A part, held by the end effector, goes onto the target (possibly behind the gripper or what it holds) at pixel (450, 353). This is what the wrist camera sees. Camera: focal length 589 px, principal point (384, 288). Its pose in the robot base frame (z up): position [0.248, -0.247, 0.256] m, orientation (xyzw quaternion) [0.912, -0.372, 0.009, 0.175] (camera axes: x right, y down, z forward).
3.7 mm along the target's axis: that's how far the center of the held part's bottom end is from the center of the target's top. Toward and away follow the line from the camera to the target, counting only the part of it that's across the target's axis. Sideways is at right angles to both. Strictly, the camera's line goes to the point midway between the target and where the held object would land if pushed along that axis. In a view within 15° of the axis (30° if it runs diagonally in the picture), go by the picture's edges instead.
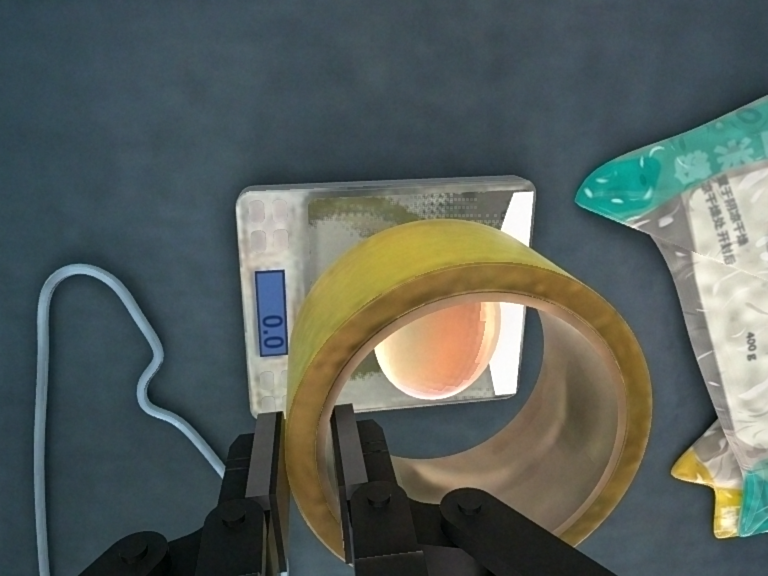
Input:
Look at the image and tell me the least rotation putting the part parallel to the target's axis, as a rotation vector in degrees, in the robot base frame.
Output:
[0, 0, 0]
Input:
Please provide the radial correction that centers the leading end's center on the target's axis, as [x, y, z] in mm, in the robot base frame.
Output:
[5.5, -4.3, 0.0]
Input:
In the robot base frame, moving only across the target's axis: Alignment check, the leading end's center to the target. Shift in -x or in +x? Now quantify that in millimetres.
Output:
5.5 mm +x
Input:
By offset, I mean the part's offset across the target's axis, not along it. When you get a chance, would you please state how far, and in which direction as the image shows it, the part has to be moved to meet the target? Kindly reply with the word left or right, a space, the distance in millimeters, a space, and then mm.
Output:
right 6.4 mm
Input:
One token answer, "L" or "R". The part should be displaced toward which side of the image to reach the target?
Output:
R
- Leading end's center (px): (433, 360)
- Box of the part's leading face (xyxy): [287, 218, 571, 482]
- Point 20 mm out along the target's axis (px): (466, 378)
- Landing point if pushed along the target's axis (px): (431, 356)
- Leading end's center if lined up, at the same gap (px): (453, 357)
